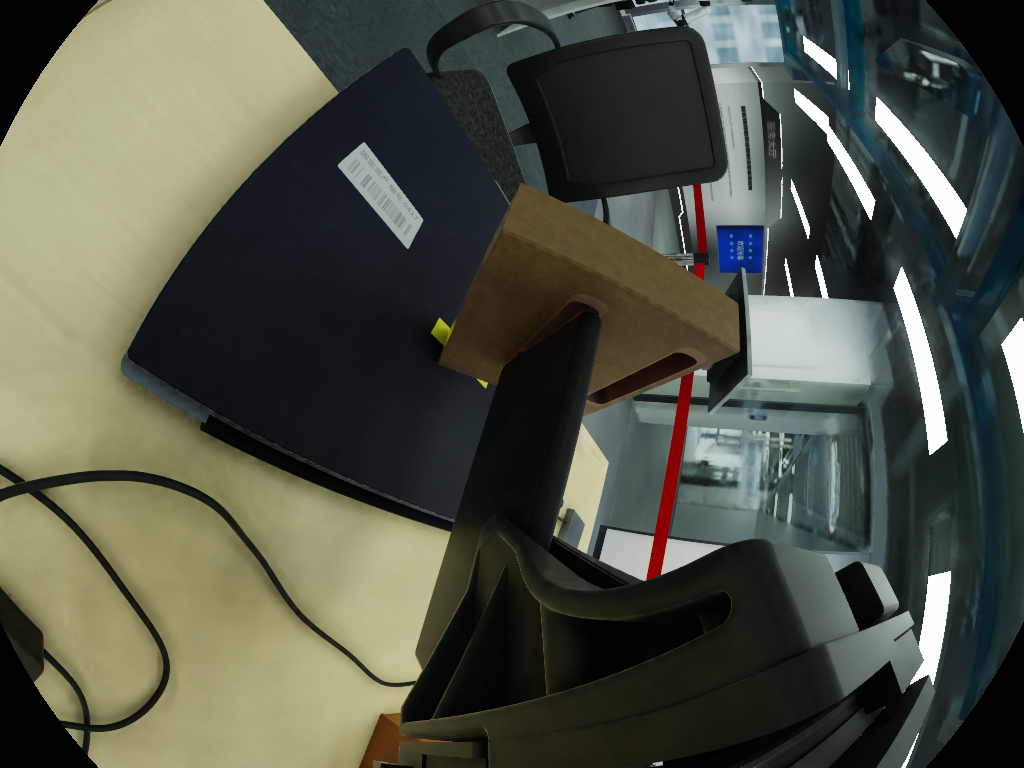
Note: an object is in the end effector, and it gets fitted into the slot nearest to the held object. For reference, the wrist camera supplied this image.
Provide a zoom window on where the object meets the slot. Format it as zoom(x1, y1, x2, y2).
zoom(380, 240, 710, 570)
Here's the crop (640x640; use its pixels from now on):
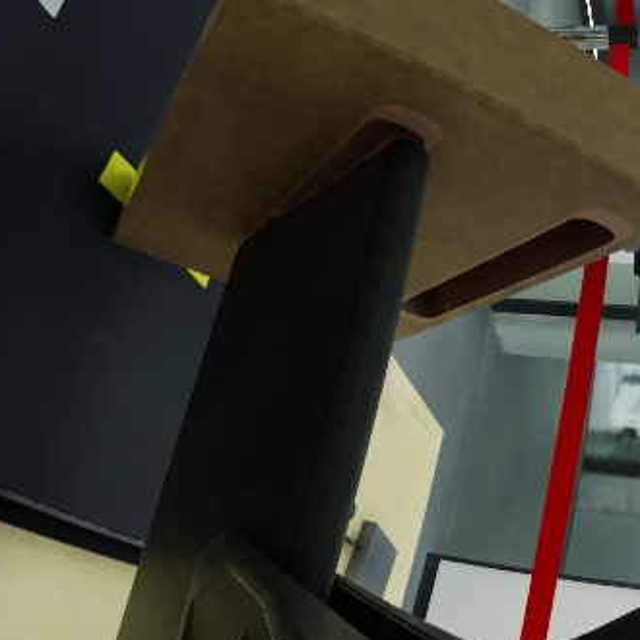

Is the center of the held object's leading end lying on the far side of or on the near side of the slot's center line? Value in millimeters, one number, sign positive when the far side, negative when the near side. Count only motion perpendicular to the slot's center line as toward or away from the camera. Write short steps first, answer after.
Leading end at (320, 201), slot at (318, 204)
Gap along the axis ≈ 0.6 mm
Pushed straight in, it lands at (321, 199)
Its miss has a component of 5.7 px to the near side
Scale that way ≈ 1.91 px/mm
Offset = 5.7 / 1.91 = 3.0 mm
=> -3.0

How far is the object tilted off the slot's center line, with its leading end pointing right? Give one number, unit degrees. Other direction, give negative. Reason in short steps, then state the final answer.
Leading end at (320, 201)
50 mm back along its center line: (263, 403)
If it were straight, that would be at (267, 404)
The difference has a component of 4.3 px left
At about 4.69 px/mm, that's 4.3 / 4.69 = 0.9 mm
Its tail end leans asin(0.9 / 50) = 1° that way, so its leading end points right
=> 1

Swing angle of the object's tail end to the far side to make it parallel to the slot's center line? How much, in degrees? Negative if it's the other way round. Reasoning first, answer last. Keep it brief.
Leading end at (320, 201)
50 mm back along its center line: (263, 403)
If it were straight, that would be at (267, 404)
The difference has a component of 0.2 px to the near side
At about 0.91 px/mm, that's 0.2 / 0.91 = 0.2 mm
Its tail end leans asin(0.2 / 50) = 0° that way
=> 0

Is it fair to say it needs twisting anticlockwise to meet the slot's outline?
Yes

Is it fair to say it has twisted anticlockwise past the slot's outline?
No

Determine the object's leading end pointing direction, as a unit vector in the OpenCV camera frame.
[0.27, -0.90, 0.35]

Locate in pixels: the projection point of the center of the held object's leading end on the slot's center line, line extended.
(317, 206)
